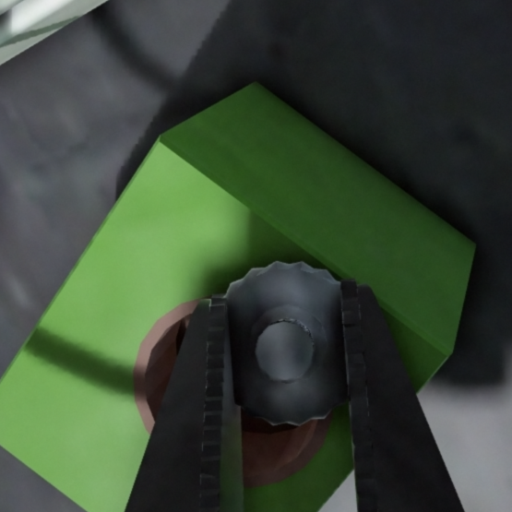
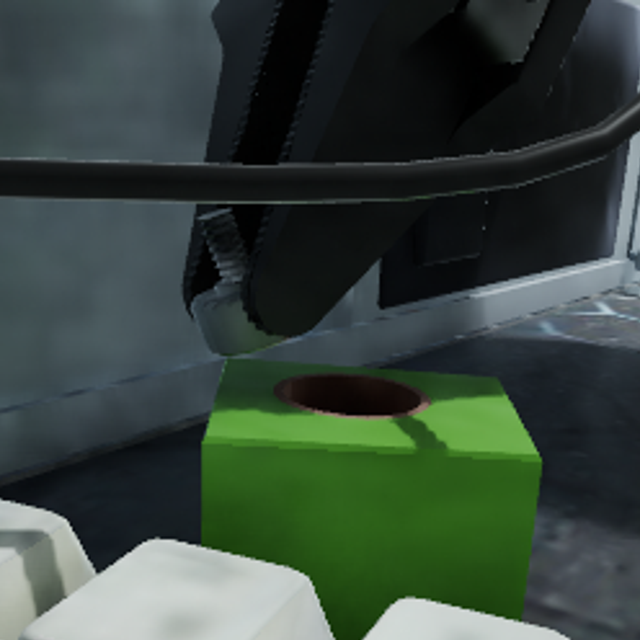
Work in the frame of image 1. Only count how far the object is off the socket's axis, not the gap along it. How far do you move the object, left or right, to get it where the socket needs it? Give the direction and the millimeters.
6.0 mm left
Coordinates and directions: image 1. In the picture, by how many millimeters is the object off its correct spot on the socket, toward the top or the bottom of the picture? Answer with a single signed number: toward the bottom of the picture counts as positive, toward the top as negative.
-7.3 mm
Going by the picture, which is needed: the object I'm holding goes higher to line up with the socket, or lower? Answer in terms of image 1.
lower
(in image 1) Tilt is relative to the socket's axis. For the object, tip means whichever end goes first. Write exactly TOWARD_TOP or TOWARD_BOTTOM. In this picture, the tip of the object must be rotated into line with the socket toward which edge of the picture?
TOWARD_TOP
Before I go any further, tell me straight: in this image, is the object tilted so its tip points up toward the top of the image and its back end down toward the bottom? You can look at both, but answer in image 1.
No
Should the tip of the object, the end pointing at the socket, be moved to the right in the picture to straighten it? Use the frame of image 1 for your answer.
Yes
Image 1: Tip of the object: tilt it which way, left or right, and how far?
11° to the right
